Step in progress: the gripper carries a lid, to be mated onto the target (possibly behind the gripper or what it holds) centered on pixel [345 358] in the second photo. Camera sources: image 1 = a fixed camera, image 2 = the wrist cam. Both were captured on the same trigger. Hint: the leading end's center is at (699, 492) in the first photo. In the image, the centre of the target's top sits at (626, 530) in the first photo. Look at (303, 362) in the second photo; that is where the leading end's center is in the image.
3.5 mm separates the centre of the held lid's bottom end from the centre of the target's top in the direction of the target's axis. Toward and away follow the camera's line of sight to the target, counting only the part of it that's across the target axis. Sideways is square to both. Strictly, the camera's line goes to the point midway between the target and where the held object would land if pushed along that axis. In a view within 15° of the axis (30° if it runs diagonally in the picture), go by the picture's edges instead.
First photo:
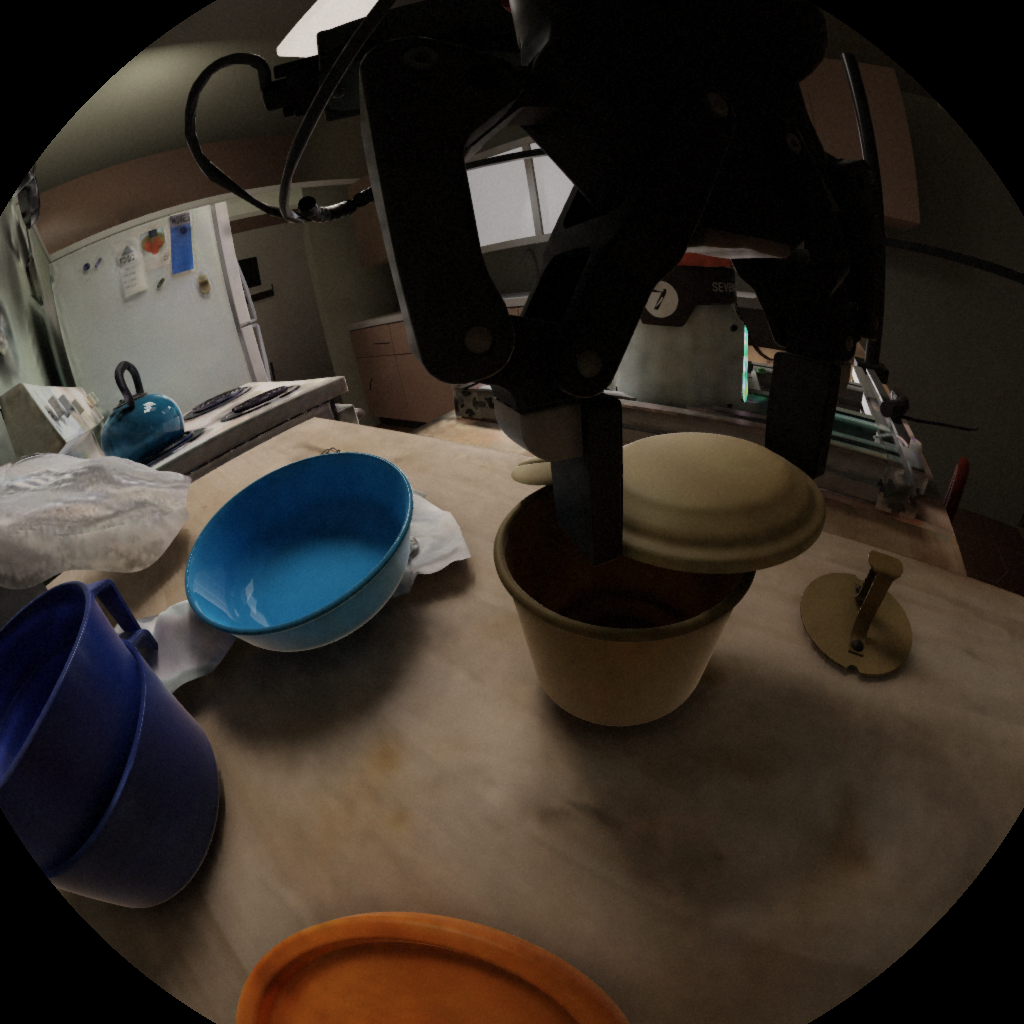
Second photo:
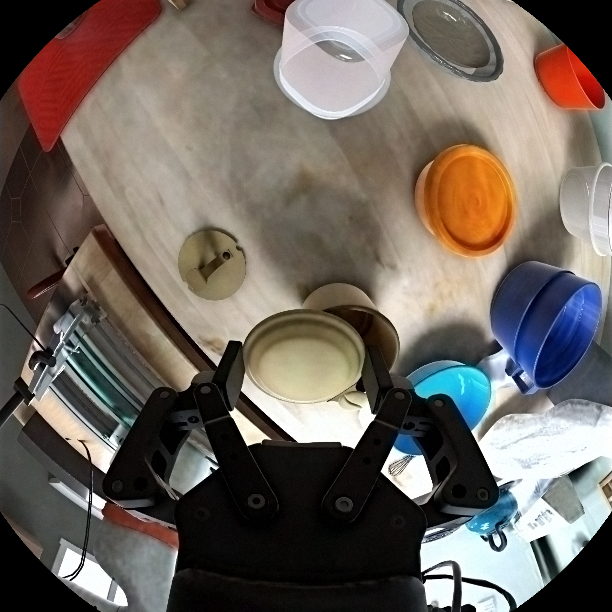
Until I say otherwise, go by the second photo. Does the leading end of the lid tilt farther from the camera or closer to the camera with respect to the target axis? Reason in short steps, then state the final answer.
Leading end at (303, 362)
10 mm back along its center line: (303, 374)
If it were straight, that would be at (303, 373)
The difference has a component of 0.9 px farther from the camera
At about 1.32 px/mm, that's 0.9 / 1.32 = 0.7 mm
Its rear end leans asin(0.7 / 10) = 4° that way, so its leading end points closer to the camera
Answer: Closer
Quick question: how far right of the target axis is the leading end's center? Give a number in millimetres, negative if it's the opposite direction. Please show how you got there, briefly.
Leading end at (303, 362), target at (345, 358)
Gap along the axis ≈ 3.5 mm
Pushed straight on, it lands at (303, 359)
Its miss has a component of 41.8 px left
Scale that way ≈ 1.63 px/mm
Offset = 41.8 / 1.63 = 25.6 mm
Answer: -25.6
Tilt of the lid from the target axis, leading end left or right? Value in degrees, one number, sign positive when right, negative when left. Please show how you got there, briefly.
Leading end at (303, 362)
10 mm back along its center line: (303, 374)
If it were straight, that would be at (303, 373)
The difference has a component of 0.2 px left
At about 1.75 px/mm, that's 0.2 / 1.75 = 0.1 mm
Its rear end leans asin(0.1 / 10) = 1° that way, so its leading end points right
Answer: 1
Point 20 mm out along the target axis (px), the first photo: (627, 462)
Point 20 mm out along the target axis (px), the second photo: (350, 379)
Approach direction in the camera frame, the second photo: [0.00, -0.43, 0.90]
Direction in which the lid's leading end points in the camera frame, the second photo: [0.00, -0.50, 0.87]
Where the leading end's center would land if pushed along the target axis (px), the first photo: (697, 502)
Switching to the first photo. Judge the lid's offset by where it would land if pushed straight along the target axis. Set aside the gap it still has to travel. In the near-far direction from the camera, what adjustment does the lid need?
Move it nearer the camera.
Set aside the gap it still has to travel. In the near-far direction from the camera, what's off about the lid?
It's too far from the camera.
